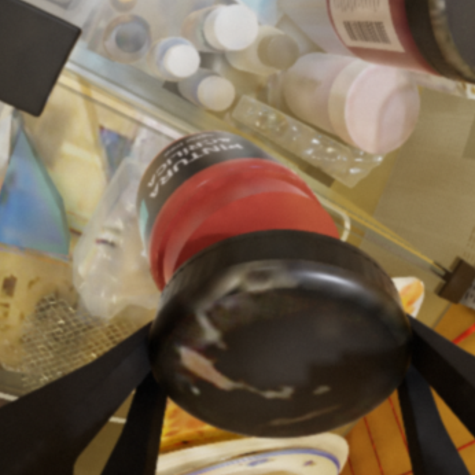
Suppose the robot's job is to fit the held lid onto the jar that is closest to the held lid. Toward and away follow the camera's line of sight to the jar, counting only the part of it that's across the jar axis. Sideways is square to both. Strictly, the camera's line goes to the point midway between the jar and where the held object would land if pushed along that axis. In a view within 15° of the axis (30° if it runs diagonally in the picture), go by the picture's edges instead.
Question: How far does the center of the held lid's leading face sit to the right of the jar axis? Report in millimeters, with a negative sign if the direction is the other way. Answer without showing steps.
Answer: -5.7

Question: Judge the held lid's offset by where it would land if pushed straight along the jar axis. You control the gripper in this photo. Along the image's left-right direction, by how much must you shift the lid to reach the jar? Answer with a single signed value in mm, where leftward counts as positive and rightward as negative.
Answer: -5.7 mm

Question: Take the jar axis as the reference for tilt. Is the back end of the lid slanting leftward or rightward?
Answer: It slants leftward.

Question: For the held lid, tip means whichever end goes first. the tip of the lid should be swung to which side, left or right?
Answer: left
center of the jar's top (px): (262, 278)
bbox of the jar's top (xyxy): [170, 190, 340, 347]
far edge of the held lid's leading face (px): (320, 400)
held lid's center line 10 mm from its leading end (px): (280, 363)
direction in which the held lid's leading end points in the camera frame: [0.00, -0.47, 0.88]
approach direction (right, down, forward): [-0.41, -0.41, 0.81]
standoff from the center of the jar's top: 26.2 mm
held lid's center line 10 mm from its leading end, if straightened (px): (296, 360)
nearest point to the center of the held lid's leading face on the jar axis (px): (298, 327)
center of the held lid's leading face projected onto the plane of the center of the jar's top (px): (246, 285)
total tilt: 24°
